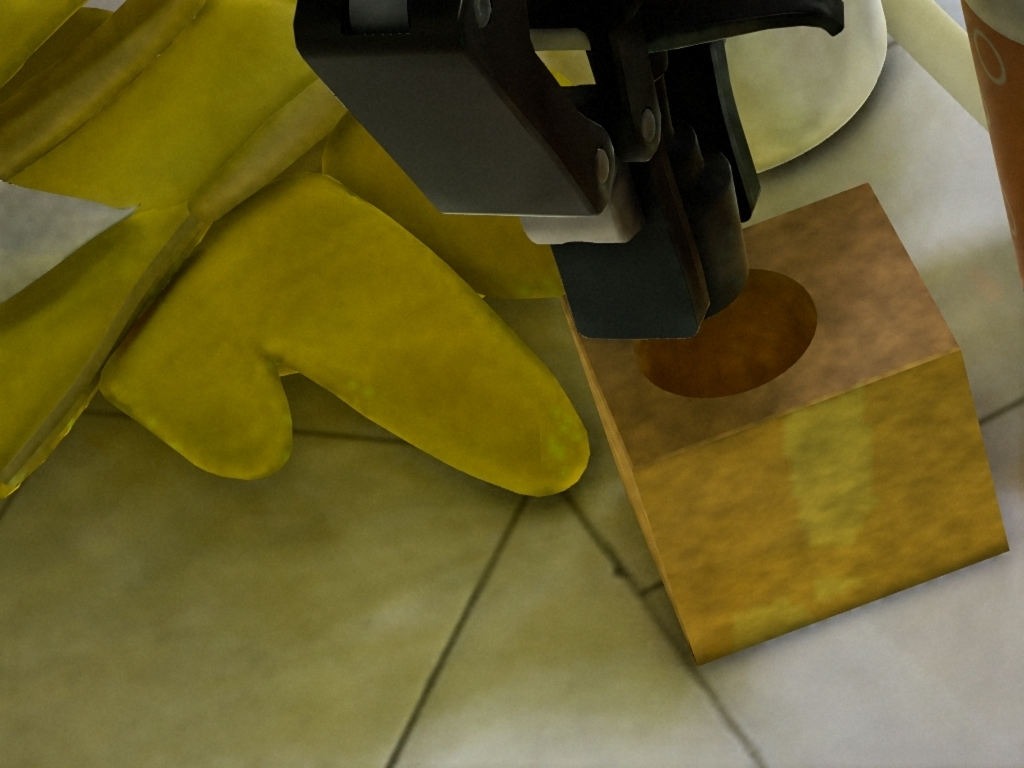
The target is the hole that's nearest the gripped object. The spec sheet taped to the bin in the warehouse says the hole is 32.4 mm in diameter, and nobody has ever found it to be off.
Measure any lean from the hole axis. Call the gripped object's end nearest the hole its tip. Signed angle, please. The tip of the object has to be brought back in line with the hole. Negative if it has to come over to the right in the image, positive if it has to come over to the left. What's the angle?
-5°

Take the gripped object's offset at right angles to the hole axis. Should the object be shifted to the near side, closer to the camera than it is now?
No

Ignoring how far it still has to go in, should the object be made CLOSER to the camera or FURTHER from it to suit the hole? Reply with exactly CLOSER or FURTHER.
FURTHER

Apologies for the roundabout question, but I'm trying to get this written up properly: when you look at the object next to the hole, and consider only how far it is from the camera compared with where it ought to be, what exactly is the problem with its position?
It's too close to the camera

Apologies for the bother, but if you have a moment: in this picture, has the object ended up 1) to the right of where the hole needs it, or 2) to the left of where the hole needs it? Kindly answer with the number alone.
2
